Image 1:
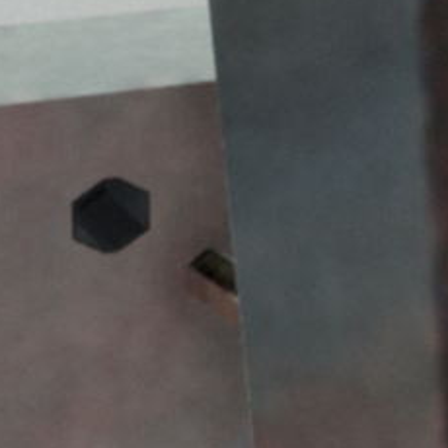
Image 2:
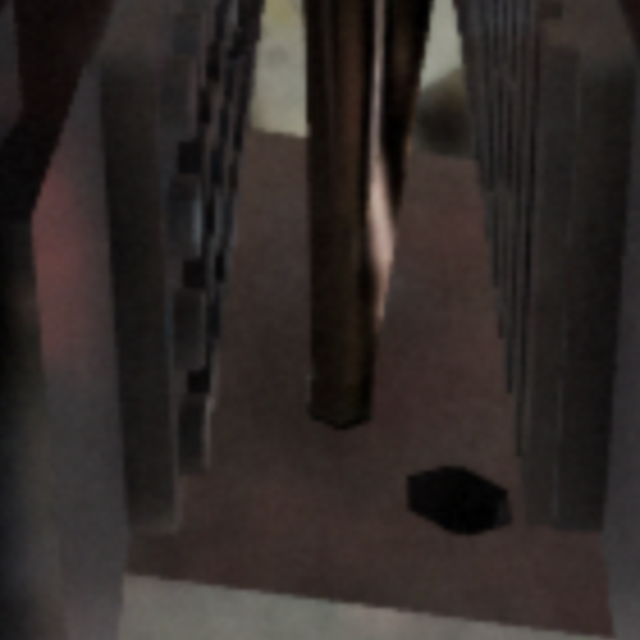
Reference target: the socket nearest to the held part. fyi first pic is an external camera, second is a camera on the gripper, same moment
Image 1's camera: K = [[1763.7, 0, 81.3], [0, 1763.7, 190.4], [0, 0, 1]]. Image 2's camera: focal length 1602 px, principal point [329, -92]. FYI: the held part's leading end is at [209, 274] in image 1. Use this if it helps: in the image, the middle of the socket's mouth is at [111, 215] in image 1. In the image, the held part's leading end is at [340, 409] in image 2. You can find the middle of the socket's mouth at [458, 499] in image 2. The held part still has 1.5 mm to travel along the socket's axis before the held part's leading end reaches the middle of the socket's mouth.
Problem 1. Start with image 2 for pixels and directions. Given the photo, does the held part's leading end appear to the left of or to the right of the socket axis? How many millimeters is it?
Left, 9.9 mm
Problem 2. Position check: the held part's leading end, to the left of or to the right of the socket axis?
Left
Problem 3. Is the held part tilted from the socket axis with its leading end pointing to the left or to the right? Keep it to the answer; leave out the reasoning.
Right
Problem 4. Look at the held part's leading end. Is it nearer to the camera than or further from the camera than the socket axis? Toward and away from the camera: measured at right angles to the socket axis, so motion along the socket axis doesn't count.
Further
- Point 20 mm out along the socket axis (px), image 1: [193, 289]
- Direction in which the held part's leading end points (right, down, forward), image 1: [-0.43, -0.28, 0.86]
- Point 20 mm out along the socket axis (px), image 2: [510, 265]
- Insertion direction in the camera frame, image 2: [-0.15, 0.93, 0.33]
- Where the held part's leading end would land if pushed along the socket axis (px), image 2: [337, 425]
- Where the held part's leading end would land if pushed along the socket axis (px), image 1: [203, 268]
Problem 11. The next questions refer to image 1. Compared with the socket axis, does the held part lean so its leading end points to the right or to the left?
Left
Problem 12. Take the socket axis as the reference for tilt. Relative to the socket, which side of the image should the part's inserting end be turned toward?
Right
